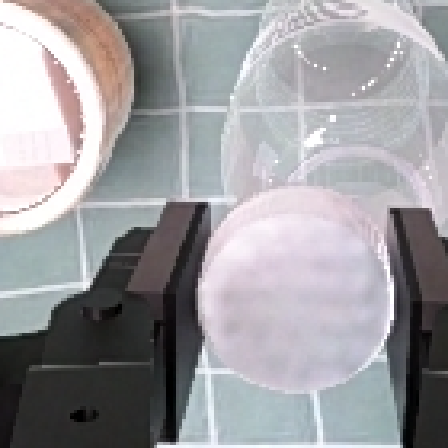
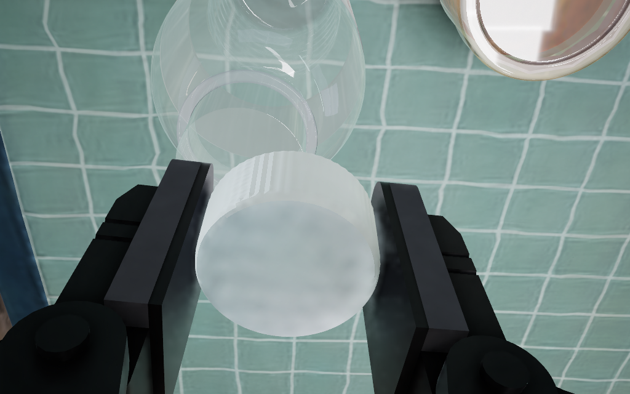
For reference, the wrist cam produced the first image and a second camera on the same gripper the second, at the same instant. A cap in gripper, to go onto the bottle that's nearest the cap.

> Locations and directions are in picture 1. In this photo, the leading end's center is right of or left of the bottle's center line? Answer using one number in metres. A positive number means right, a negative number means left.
-0.0105

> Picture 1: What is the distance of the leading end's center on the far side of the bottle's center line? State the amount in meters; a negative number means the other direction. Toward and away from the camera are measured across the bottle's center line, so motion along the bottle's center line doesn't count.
-0.0030
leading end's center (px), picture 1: [296, 269]
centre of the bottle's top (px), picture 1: [357, 249]
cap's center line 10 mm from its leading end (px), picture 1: [295, 297]
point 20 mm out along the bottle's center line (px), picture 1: [362, 301]
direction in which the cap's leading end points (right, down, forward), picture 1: [0.02, -0.26, 0.97]
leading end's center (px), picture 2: [290, 224]
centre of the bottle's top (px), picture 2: [241, 168]
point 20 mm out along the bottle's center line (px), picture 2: [228, 226]
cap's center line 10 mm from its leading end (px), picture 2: [288, 259]
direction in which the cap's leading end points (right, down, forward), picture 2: [0.00, -0.53, 0.85]
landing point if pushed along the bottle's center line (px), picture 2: [292, 184]
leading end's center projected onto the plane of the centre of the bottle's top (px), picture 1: [298, 235]
